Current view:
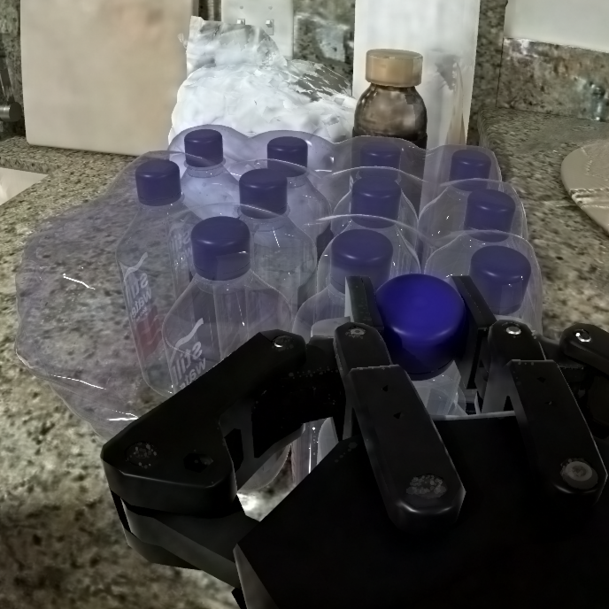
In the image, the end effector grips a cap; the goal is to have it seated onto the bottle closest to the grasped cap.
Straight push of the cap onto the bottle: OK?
No. Tilt the cap's top 9.4 degrees further from the camera, pivoting on its lower end. Move the cap 7 mm to the right and 2 mm nearer to the camera. Then push it straight on.
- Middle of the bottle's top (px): (429, 362)
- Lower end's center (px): (412, 345)
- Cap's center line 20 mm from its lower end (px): (419, 302)
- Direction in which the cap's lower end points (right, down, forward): [0.05, 0.84, 0.55]
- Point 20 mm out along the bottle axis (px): (439, 314)
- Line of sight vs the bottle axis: 47.1 degrees
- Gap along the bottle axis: 5 mm
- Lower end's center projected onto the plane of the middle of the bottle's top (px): (410, 355)
